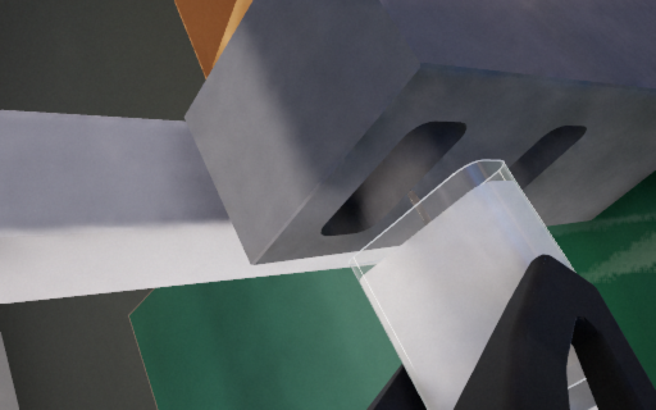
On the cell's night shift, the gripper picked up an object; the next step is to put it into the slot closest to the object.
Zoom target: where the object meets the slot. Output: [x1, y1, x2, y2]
[250, 0, 610, 360]
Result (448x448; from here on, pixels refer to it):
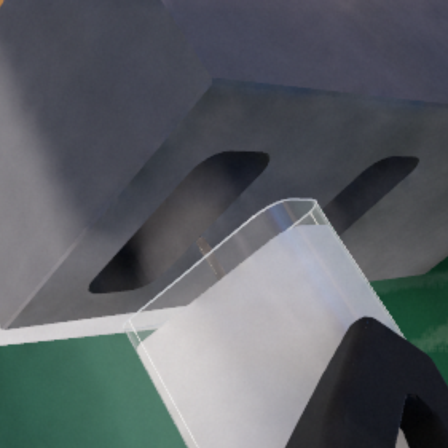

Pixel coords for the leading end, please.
(199,239)

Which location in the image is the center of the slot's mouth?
(175,227)

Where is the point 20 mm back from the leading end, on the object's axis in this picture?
(254,332)

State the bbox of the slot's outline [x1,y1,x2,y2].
[88, 151, 269, 293]

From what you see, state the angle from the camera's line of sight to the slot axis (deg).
67 degrees

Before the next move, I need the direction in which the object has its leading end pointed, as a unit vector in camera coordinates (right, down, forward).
[-0.45, -0.83, 0.34]

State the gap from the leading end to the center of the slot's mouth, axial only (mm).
5.0 mm

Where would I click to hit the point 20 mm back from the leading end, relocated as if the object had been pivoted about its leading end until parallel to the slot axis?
(253,330)

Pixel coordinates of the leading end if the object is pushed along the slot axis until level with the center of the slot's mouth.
(187,217)

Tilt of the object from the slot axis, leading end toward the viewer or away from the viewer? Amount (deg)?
Toward, 4 degrees

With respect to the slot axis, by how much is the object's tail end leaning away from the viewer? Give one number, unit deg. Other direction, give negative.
+4

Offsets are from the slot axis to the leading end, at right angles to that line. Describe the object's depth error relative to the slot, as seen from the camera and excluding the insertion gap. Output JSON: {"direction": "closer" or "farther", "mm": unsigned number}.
{"direction": "closer", "mm": 1.3}

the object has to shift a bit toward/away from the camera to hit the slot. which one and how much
away, 1.3 mm

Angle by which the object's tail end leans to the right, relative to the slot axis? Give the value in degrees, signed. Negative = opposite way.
0

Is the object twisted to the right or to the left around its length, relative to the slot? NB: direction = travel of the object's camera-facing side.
Right

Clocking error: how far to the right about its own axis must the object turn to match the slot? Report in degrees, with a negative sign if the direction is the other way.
-7

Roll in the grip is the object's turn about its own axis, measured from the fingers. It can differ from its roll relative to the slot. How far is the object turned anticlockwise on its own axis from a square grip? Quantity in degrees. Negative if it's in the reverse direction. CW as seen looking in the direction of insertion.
-6

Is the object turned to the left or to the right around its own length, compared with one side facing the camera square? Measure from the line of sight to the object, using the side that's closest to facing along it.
Left
